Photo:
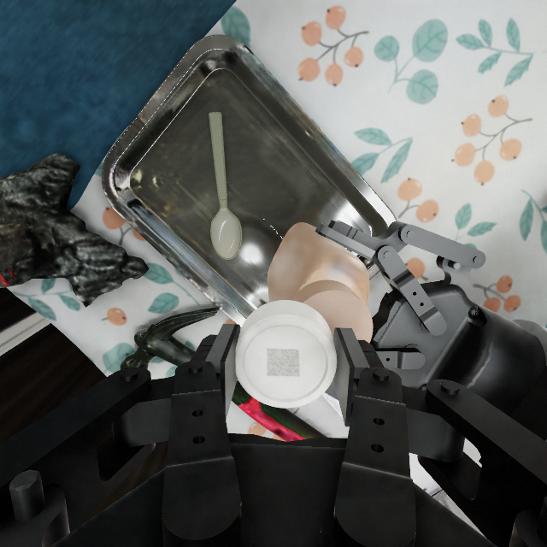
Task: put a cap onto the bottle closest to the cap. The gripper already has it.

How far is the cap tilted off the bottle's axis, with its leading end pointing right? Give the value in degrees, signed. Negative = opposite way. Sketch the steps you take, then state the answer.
Leading end at (285, 344)
10 mm back along its center line: (285, 354)
If it were straight, that would be at (286, 354)
The difference has a component of 1.7 px left
At about 2.42 px/mm, that's 1.7 / 2.42 = 0.7 mm
Its rear end leans asin(0.7 / 10) = 4° that way, so its leading end points right
=> 4
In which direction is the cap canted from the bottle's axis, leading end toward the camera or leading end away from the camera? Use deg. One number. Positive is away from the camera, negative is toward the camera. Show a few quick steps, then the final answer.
Leading end at (285, 344)
10 mm back along its center line: (285, 354)
If it were straight, that would be at (286, 354)
The difference has a component of 0.0 px toward the camera
At about 2.23 px/mm, that's 0.0 / 2.23 = 0.0 mm
Its rear end leans asin(0.0 / 10) = 0° that way
=> 0
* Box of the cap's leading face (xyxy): [238, 299, 332, 386]
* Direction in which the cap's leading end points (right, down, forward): [0.03, -0.25, 0.97]
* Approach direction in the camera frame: [-0.03, -0.23, 0.97]
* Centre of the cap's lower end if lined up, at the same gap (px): (333, 332)
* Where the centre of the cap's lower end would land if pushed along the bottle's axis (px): (284, 341)
